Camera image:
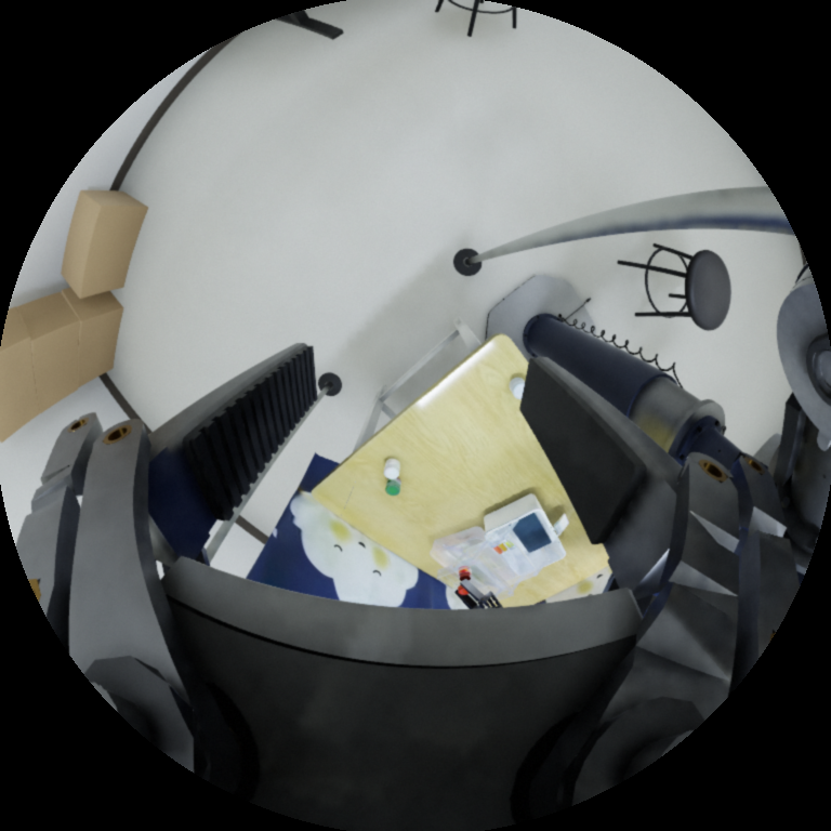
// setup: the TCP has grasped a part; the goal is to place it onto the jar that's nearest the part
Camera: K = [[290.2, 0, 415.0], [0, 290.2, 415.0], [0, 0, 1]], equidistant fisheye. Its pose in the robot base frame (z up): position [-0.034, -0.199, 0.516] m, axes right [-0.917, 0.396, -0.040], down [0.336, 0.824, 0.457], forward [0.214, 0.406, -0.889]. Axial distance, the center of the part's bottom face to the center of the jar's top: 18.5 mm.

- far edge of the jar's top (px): (465, 581)
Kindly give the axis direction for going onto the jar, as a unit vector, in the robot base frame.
[0.00, 0.00, -1.00]
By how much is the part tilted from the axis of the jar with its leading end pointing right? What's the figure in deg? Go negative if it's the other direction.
-1
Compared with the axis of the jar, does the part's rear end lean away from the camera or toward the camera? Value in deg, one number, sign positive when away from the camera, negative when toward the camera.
-3
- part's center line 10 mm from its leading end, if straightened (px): (464, 591)
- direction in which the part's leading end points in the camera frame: [0.03, -0.41, 0.91]
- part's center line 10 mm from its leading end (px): (464, 591)
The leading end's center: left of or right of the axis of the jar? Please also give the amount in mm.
Unclear from this view: somewhere between 6 mm left and 5 mm right. A closer look or another angle would help.
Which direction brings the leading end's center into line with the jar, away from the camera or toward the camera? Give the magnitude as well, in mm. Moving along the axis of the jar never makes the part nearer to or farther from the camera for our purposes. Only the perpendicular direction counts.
Unclear from this view: somewhere between 28 mm toward and 4 mm toward. A closer look or another angle would help.
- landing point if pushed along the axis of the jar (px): (463, 581)
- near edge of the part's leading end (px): (464, 584)
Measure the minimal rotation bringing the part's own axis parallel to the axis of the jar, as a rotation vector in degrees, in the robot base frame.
[-3, 2, 0]
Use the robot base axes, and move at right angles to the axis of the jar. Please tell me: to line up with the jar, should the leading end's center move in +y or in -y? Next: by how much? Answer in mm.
Unclear from this view: probably between 23 mm -y and 2 mm -y. I'd look again from closer, or from another side.
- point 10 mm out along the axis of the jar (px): (465, 582)
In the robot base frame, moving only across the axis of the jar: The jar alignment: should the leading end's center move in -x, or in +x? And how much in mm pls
Can't tell exactly from this view: somewhere between 9 mm -x and 3 mm +x. I'd look again from closer, or from another side.
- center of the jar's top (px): (465, 578)
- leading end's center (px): (464, 587)
